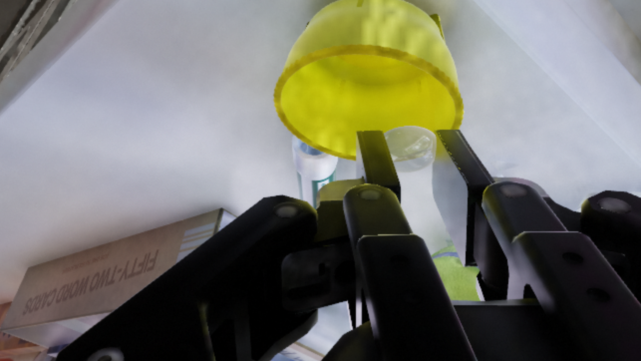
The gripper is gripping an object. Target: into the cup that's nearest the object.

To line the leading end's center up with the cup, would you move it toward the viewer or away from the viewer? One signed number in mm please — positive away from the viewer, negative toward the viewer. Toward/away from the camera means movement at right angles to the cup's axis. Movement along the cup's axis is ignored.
2.6
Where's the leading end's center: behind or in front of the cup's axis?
In front
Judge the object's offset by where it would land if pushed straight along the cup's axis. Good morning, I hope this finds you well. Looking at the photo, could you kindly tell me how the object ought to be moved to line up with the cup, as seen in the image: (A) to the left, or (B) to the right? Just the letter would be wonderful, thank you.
A
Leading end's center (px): (405, 141)
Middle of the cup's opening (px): (365, 113)
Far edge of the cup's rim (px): (363, 159)
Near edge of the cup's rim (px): (367, 55)
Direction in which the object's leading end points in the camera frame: [0.00, -0.76, 0.65]
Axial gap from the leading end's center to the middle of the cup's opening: 11.0 mm
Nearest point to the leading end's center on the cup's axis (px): (362, 142)
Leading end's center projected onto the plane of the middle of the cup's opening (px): (406, 111)
